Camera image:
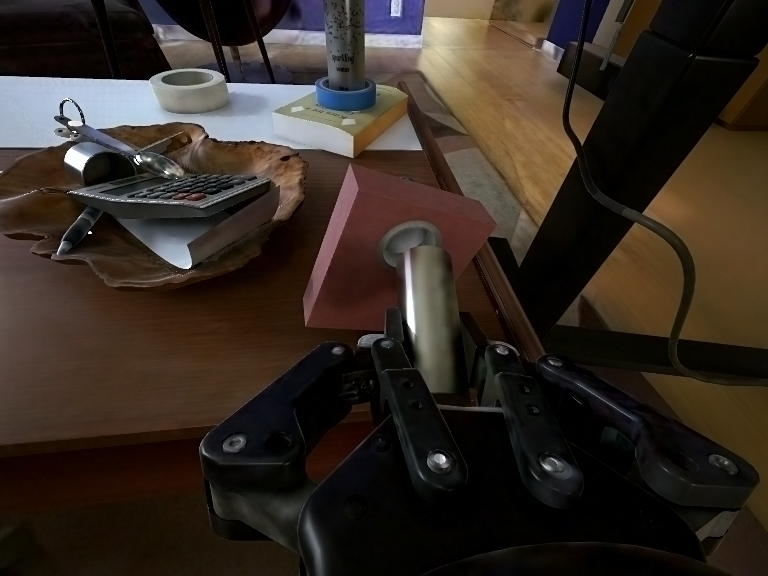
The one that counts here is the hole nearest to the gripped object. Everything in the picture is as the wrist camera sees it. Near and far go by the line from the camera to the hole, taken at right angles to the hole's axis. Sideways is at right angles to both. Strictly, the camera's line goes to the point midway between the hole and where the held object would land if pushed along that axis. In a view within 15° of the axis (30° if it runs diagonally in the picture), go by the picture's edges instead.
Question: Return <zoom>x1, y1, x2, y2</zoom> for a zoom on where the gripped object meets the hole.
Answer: <zoom>320, 160, 640, 480</zoom>
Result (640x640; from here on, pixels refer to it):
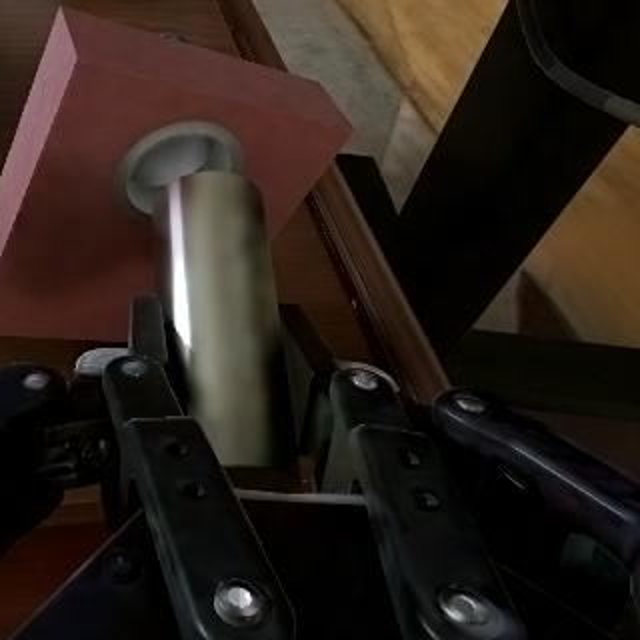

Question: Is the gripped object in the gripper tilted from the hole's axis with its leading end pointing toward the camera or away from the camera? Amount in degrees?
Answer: toward, 3°

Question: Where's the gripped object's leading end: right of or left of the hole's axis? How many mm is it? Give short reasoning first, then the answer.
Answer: Leading end at (207, 207), hole at (179, 177)
Gap along the axis ≈ 15.3 mm
Pushed straight in, it lands at (191, 172)
Its miss has a component of 13.4 px right
Scale that way ≈ 3.33 px/mm
Offset = 13.4 / 3.33 = 4.0 mm
So: right, 4.0 mm

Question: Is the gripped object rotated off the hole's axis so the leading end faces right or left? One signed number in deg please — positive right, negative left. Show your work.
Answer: Leading end at (207, 207)
50 mm back along its center line: (219, 369)
If it were straight, that would be at (272, 351)
The difference has a component of 55.6 px left
At about 4.18 px/mm, that's 55.6 / 4.18 = 13.3 mm
Its rear end leans asin(13.3 / 50) = 15° that way, so its leading end points right
So: 15
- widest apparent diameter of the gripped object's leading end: 111 px
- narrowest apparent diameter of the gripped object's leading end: 67 px
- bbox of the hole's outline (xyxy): [126, 132, 231, 216]
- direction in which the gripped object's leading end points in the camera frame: [0.01, -0.84, 0.55]
